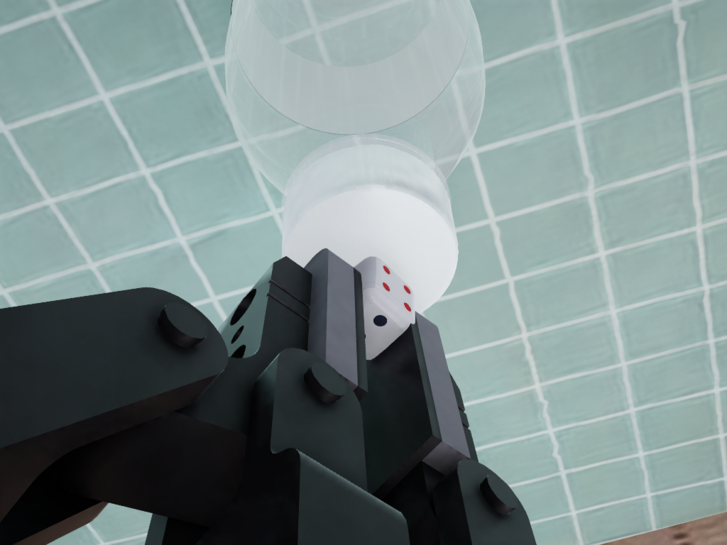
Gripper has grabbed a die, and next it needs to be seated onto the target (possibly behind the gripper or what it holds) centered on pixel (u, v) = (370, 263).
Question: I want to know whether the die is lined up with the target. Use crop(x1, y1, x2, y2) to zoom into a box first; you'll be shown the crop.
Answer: crop(260, 110, 560, 410)
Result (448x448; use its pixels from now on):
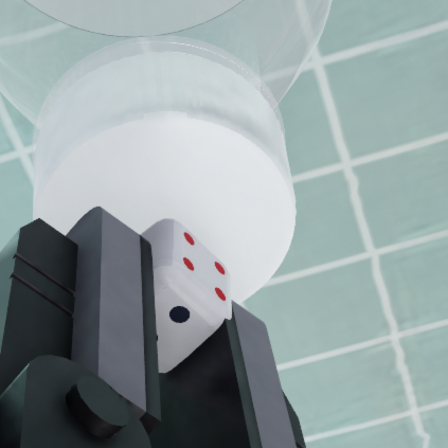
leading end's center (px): (166, 266)
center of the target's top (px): (165, 229)
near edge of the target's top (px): (156, 115)
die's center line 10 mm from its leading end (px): (163, 318)
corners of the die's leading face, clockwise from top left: (95, 262), (169, 205), (236, 270), (162, 324)
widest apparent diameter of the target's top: 263 px
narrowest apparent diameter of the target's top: 213 px
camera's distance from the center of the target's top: 14.5 cm
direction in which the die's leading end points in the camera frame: [0.03, -0.53, 0.85]
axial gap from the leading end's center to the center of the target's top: 3.9 mm
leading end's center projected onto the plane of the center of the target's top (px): (164, 245)
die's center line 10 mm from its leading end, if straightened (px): (170, 324)
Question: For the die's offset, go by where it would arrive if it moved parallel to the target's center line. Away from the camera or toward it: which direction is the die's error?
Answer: Away from the camera.
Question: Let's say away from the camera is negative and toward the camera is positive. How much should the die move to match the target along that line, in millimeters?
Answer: +2.3 mm
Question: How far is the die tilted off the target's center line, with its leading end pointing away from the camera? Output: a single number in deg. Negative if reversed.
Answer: 5
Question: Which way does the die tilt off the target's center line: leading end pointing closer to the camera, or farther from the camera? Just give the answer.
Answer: farther
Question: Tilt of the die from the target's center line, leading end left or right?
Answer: right
